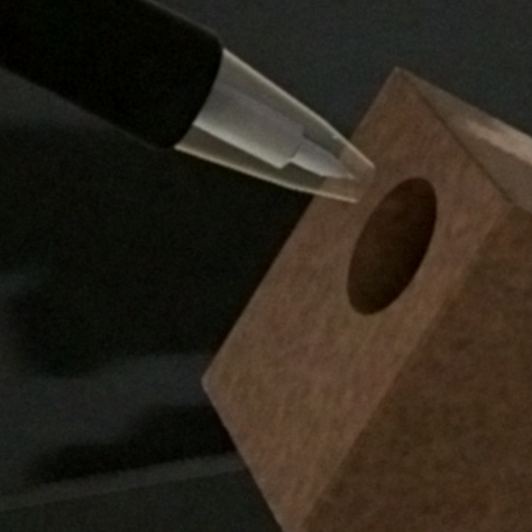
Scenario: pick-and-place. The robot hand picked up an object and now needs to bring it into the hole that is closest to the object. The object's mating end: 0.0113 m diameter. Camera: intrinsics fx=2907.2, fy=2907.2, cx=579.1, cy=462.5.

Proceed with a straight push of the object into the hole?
Not yet. Swing the object's back end 10° closer to the camera, pivoting on its leading end. Shift the object 3.9 mm down in the image and 2.2 mm farther from the camera. Then guide it straight in.

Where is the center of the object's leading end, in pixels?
(364, 183)

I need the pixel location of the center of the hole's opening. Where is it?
(391, 246)

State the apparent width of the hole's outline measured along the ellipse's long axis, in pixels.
151 px

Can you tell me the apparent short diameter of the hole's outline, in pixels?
69 px

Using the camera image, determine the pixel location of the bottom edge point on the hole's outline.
(357, 313)

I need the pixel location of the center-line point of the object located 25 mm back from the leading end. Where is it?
(110, 52)

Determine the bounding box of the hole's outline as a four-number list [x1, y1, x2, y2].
[346, 176, 437, 315]

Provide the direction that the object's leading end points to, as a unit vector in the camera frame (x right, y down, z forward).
[0.83, 0.41, 0.38]

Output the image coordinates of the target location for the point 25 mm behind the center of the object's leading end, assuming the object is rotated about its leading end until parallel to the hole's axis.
(121, 61)

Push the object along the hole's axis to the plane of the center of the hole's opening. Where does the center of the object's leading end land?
(420, 212)

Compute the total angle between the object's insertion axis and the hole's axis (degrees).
10°
